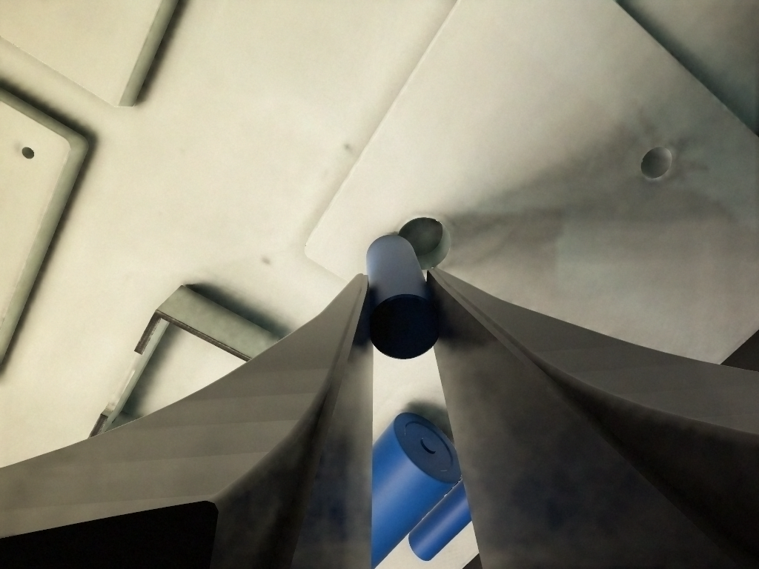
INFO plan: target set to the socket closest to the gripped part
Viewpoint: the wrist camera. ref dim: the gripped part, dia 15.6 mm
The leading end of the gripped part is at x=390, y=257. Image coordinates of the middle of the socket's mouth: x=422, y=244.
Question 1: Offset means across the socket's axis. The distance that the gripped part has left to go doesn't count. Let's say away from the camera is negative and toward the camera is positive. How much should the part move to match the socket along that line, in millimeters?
+1.0 mm

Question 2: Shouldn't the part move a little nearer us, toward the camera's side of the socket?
Yes

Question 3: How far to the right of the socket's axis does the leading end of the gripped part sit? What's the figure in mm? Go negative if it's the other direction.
-11.1

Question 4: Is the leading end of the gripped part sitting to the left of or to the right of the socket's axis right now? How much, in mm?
Left, 11.1 mm

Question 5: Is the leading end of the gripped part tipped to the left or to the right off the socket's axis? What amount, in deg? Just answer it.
Left, 0.7°

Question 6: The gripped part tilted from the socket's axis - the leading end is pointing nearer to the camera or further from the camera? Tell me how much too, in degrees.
Further, 1.0°

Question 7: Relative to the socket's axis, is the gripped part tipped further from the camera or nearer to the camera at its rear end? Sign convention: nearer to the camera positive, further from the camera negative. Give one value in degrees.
1.0
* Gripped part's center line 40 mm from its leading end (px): x=401, y=310
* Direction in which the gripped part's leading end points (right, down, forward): [-0.04, -0.36, 0.93]
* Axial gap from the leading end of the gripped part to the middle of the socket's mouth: 1.0 mm
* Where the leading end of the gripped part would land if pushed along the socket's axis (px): x=390, y=256
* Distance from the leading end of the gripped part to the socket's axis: 11.1 mm
